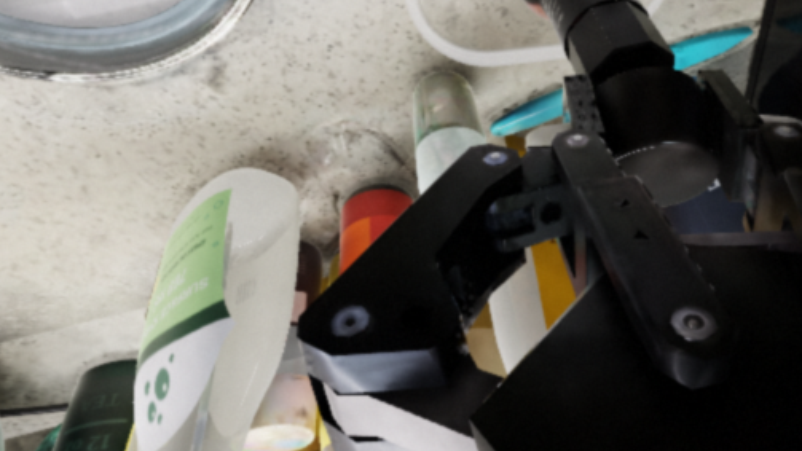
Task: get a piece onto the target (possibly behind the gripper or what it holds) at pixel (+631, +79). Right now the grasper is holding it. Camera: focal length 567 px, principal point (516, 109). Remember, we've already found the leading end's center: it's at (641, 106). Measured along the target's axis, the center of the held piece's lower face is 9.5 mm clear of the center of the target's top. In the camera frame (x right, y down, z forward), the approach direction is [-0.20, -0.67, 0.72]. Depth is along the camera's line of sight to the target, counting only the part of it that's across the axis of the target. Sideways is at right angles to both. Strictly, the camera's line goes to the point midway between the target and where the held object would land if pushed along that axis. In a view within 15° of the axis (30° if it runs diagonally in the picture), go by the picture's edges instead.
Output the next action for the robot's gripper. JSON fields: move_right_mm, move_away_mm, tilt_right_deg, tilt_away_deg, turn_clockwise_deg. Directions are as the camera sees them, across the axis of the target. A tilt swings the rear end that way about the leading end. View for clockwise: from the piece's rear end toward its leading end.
{"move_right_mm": 1.1, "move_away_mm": -2.0, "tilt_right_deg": 13, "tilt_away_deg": -1, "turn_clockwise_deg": 0}
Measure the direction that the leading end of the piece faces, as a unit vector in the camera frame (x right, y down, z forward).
[-0.02, -0.77, 0.64]
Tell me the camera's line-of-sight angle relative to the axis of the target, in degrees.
46
